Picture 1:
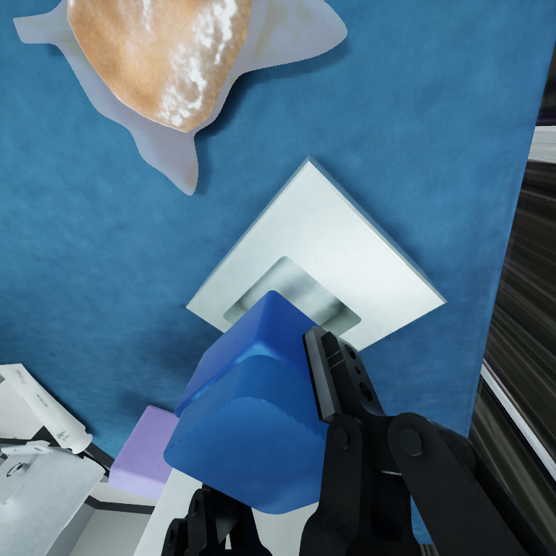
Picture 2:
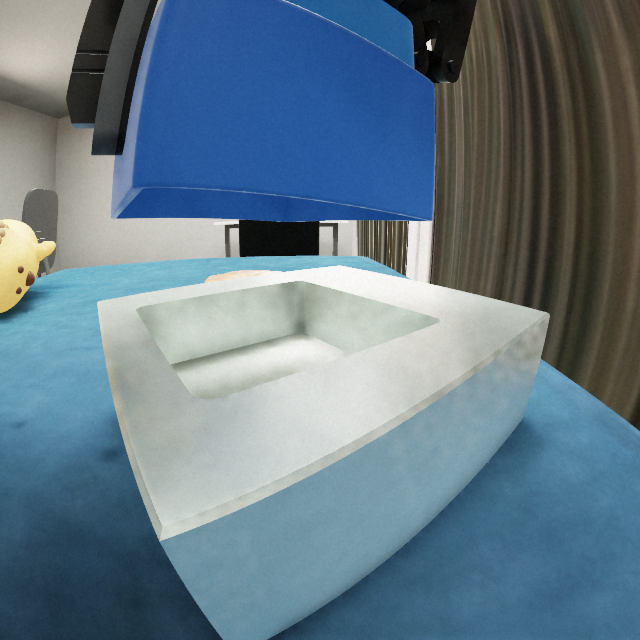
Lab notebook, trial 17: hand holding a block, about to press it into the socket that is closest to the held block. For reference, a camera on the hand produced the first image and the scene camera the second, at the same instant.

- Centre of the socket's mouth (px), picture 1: [289, 318]
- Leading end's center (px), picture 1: [278, 356]
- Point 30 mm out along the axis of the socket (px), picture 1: [284, 354]
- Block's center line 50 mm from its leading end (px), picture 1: [264, 454]
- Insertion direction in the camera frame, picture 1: [0.13, -0.53, 0.84]
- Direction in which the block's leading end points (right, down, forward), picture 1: [0.10, -0.46, 0.88]
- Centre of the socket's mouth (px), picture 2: [273, 313]
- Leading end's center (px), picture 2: [250, 211]
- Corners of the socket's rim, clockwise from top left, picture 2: [134, 307], [301, 280], [445, 320], [198, 404]
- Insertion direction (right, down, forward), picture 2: [-0.01, 0.95, 0.31]
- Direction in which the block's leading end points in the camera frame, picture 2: [-0.05, 0.97, 0.23]
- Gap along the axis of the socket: 28 mm
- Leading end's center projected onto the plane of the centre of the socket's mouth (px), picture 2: [253, 317]
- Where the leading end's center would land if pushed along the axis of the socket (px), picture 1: [283, 323]
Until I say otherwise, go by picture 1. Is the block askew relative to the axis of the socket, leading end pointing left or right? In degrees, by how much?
Left, 1°
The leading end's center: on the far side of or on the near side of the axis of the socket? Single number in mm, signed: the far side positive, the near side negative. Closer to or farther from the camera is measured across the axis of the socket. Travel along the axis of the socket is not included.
6
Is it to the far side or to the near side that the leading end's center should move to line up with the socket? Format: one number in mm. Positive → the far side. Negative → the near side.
-6
